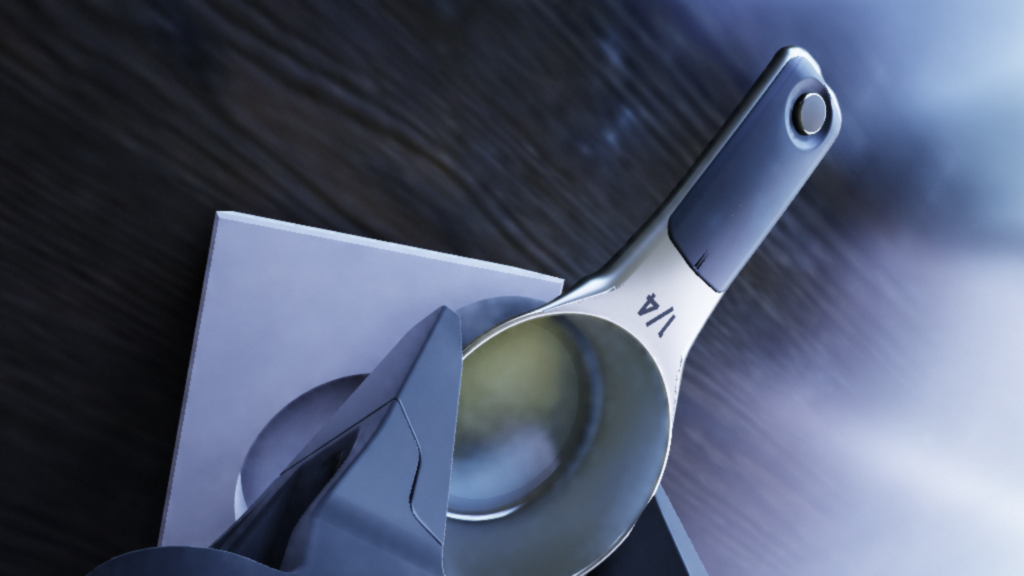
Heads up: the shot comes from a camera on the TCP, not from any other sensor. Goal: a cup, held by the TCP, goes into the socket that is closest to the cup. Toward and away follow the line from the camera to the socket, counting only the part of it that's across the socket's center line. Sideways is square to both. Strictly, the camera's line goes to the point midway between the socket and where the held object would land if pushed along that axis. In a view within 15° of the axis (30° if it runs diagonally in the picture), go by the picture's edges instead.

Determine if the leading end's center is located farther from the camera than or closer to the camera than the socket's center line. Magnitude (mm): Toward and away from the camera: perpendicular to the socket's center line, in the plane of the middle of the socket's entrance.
Closer, 6 mm
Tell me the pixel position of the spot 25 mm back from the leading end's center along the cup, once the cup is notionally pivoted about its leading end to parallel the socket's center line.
[540, 451]
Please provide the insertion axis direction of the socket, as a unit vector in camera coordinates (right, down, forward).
[-0.36, -0.12, 0.93]
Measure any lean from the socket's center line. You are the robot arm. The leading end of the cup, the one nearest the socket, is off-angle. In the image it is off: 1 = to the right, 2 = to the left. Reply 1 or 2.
2
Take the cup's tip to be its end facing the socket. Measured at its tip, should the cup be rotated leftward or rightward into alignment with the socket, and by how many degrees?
Rightward, 2°
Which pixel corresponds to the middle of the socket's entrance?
[367, 490]
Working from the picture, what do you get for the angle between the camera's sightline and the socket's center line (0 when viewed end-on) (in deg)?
27°
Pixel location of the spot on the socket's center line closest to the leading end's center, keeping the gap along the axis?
[375, 518]
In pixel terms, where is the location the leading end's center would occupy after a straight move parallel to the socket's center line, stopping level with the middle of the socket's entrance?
[478, 392]
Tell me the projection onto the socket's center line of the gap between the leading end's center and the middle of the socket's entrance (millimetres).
14 mm
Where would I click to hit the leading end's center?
[496, 409]
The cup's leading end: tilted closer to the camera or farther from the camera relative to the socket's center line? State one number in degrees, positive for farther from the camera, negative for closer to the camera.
-6
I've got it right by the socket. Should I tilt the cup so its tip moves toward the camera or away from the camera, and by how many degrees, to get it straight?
Tip away from the camera, 6°
